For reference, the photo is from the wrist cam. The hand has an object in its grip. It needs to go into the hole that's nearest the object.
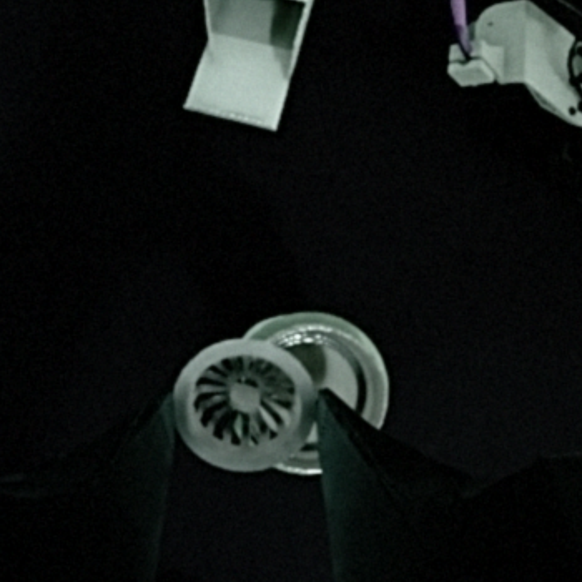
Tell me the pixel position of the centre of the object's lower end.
(246, 387)

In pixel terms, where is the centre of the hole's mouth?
(314, 400)

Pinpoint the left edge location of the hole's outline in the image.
(243, 401)

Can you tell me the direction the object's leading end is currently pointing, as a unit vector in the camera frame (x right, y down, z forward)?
[0.05, -0.27, 0.96]

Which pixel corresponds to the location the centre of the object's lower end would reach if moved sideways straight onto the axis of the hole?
(317, 404)

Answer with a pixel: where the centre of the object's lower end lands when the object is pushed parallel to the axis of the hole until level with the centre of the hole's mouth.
(246, 384)

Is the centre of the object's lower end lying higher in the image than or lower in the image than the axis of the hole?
Higher

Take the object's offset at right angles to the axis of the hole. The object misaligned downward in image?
No

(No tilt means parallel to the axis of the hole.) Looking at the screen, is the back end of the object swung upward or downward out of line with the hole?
downward
